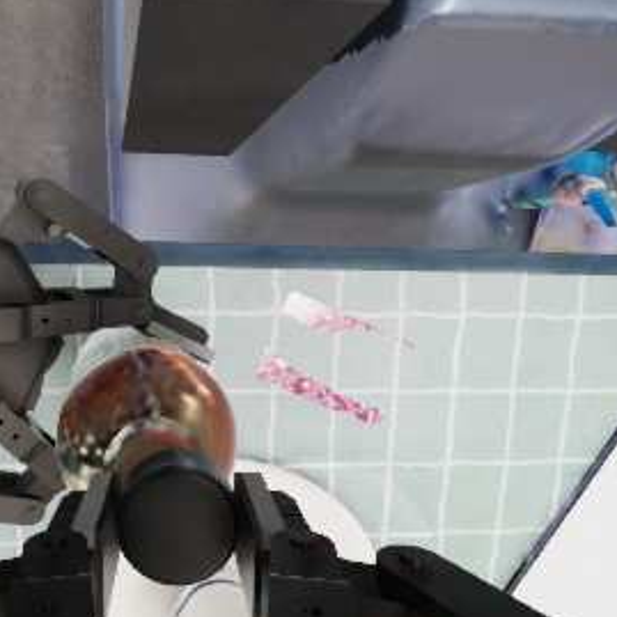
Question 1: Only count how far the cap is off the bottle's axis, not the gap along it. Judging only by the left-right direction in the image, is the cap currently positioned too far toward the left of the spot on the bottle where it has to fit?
No

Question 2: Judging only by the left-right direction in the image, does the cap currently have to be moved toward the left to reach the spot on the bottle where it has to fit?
Yes

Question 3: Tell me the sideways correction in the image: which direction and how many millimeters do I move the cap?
Left, 3 mm

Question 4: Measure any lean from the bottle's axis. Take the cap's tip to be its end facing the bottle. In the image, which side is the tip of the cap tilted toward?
Right

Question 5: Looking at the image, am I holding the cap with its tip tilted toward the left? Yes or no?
No

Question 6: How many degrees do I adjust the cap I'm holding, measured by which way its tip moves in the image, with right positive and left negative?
-5°

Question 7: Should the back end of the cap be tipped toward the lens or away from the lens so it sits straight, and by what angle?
Away from the lens, 4°

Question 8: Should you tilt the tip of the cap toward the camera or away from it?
toward

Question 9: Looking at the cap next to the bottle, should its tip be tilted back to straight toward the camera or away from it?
Its tip should be tilted back toward the camera.

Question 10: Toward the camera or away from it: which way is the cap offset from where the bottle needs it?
Away

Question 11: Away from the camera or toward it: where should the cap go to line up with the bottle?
Toward it
